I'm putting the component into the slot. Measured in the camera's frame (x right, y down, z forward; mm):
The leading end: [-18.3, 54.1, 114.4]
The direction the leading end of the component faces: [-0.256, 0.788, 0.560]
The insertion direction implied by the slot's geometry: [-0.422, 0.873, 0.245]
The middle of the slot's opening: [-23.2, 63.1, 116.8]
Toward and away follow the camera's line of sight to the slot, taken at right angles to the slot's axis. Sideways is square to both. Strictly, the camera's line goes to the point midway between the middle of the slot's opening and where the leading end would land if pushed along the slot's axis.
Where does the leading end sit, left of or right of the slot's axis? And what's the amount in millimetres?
0.5 mm right
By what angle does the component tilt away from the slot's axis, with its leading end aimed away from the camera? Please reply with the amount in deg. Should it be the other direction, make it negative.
21
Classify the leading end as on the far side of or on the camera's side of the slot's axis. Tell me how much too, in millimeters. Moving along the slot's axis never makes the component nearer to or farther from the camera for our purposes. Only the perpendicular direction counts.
0.2 mm to the far side
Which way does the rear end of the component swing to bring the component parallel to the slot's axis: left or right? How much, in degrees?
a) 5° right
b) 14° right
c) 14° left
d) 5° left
a
